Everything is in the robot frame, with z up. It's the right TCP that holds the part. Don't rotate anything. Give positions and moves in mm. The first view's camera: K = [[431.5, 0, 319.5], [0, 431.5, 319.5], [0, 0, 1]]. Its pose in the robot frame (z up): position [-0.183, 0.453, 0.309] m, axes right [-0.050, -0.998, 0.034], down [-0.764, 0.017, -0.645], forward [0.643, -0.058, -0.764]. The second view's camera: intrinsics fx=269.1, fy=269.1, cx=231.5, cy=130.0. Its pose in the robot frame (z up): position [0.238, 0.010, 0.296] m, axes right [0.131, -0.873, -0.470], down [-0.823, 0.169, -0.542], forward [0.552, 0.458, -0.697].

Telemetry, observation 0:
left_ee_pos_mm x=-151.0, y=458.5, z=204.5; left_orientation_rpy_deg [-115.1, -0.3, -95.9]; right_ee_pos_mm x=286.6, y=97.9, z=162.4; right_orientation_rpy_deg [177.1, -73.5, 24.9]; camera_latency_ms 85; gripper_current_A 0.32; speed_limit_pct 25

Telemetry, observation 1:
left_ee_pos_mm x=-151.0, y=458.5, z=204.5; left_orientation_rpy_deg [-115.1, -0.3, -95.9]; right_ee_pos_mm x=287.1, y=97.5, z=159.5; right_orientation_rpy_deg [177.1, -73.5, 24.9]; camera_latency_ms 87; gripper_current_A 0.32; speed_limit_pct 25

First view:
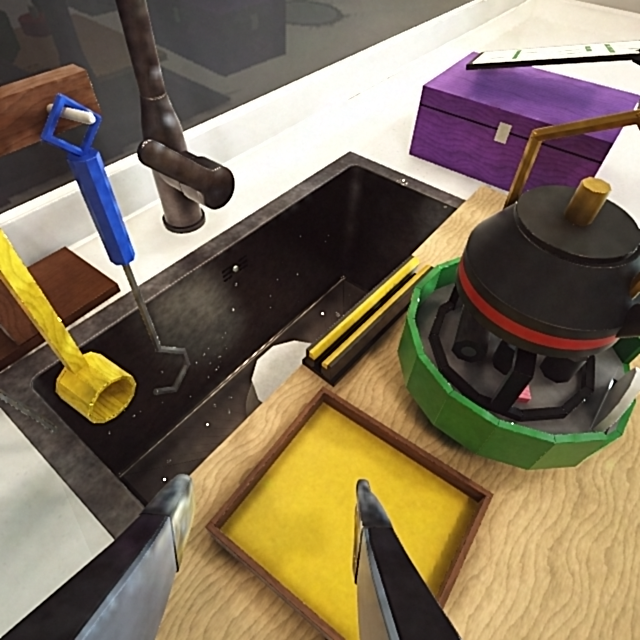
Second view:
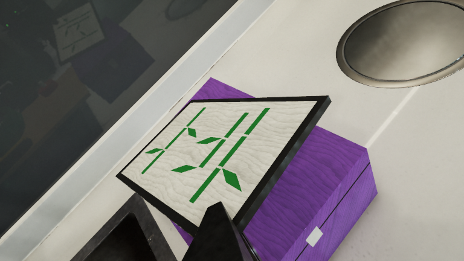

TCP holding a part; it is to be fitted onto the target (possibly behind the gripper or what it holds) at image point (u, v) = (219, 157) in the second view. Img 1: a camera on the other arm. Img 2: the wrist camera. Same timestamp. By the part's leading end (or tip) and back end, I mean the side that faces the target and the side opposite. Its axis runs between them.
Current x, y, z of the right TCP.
x=287.1, y=97.5, z=159.5
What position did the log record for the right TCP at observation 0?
x=286.6, y=97.9, z=162.4
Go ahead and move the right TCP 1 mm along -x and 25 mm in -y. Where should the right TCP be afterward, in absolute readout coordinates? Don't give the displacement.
x=286.1, y=72.5, z=159.5
